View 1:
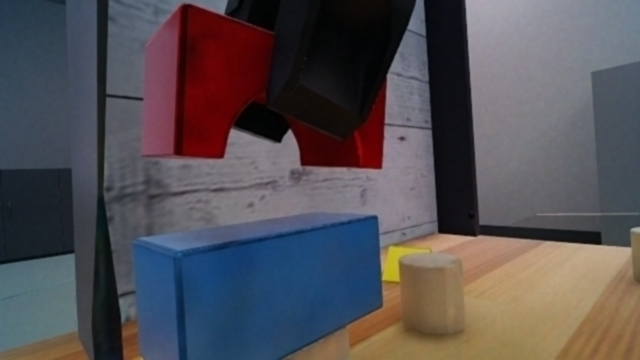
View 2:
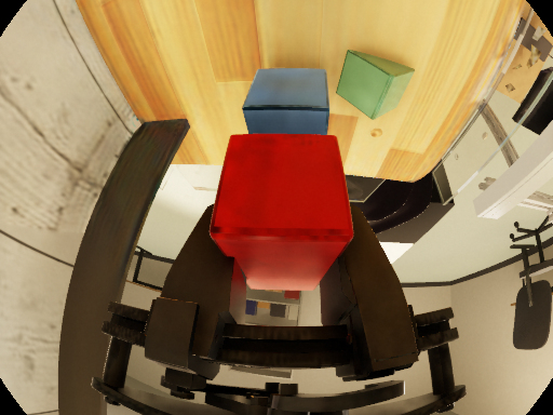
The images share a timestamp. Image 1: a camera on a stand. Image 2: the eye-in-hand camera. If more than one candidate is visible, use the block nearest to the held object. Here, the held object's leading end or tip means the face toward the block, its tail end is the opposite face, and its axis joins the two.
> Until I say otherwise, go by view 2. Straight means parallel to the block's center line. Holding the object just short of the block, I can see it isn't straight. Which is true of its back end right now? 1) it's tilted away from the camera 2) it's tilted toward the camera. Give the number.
2
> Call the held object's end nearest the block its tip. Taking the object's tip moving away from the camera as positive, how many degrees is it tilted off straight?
4°
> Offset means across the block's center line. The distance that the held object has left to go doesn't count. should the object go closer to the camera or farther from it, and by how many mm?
farther from the camera, 2.5 mm
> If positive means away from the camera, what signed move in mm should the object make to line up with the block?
+2.5 mm
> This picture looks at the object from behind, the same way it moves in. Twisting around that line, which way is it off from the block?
Clockwise.
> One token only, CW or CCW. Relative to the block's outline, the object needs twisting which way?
CCW
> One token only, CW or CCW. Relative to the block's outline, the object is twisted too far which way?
CW
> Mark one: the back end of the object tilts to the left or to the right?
right
